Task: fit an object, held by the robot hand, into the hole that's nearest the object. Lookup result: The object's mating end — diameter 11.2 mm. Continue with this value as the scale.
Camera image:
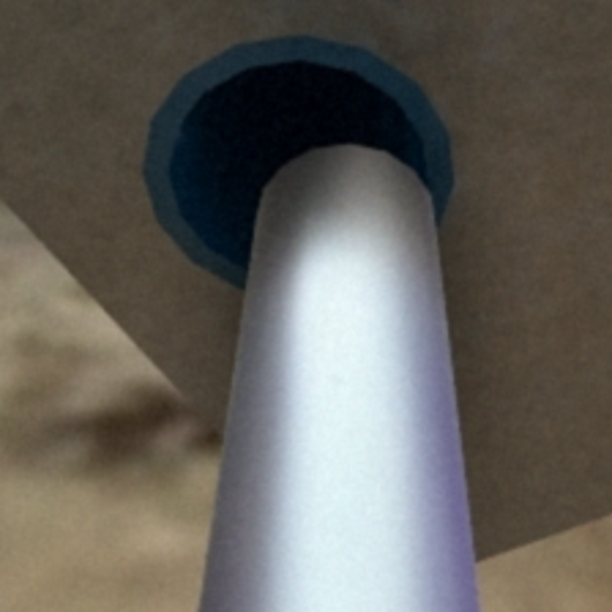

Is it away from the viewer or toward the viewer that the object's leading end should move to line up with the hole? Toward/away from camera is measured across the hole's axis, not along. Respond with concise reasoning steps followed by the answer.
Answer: Leading end at (345, 220), hole at (297, 177)
Gap along the axis ≈ 1.3 mm
Pushed straight in, it lands at (345, 209)
Its miss has a component of 29.3 px away from the viewer
Scale that way ≈ 12.97 px/mm
Offset = 29.3 / 12.97 = 2.3 mm
Final answer: Toward
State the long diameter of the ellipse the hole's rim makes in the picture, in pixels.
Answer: 260
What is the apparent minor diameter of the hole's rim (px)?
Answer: 217
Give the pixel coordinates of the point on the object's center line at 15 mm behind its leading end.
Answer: (343, 389)
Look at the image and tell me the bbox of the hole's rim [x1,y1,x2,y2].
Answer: [168, 60, 428, 280]
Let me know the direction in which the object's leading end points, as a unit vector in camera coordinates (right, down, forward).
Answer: [0.05, -0.52, 0.86]
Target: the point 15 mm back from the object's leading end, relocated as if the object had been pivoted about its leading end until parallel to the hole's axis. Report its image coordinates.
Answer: (345, 388)
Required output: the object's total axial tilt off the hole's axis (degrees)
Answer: 0
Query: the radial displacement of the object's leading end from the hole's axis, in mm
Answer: 3.9
